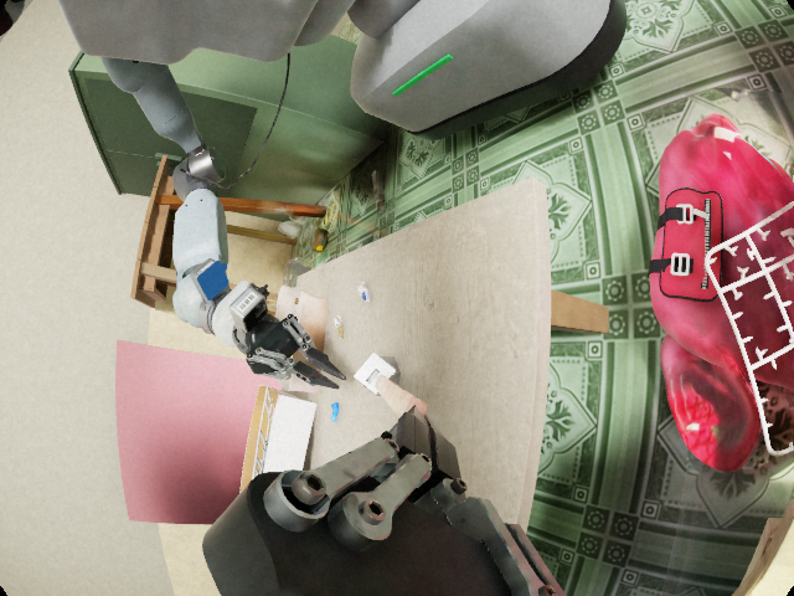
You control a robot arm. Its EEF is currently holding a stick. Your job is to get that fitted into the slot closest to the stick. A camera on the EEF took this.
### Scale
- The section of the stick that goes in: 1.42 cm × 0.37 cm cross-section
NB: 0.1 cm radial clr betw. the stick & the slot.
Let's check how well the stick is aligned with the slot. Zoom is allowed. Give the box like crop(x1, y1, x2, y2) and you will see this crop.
crop(320, 300, 450, 430)
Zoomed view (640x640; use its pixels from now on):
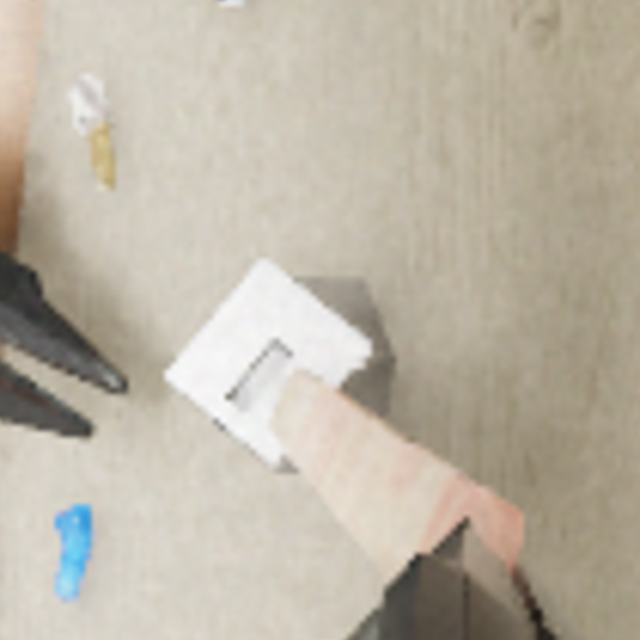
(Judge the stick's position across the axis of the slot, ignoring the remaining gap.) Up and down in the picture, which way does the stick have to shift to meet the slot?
Up
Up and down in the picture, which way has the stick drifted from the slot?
Down
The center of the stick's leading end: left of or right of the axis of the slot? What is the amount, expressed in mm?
right, 6 mm
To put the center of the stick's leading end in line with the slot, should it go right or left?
left
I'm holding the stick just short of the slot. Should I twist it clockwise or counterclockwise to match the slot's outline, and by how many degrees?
Clockwise, 16 degrees.
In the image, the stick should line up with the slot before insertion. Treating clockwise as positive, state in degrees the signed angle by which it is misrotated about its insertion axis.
-16°
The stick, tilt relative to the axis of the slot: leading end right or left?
left
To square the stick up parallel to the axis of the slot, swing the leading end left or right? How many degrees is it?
right, 6°
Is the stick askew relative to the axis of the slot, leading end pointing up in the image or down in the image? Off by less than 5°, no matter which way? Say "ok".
up
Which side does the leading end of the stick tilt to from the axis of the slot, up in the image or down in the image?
up
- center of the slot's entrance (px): (259, 375)
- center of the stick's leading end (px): (288, 399)
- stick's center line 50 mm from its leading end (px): (318, 427)
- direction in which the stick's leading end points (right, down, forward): [-0.15, 0.15, 0.98]
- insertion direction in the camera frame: [-0.06, 0.35, 0.94]
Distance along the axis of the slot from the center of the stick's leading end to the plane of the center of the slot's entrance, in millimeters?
Can't tell exactly from nearly end-on: about 0 to 6 mm. A look from the side would help.
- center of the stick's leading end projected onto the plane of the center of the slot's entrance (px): (288, 400)
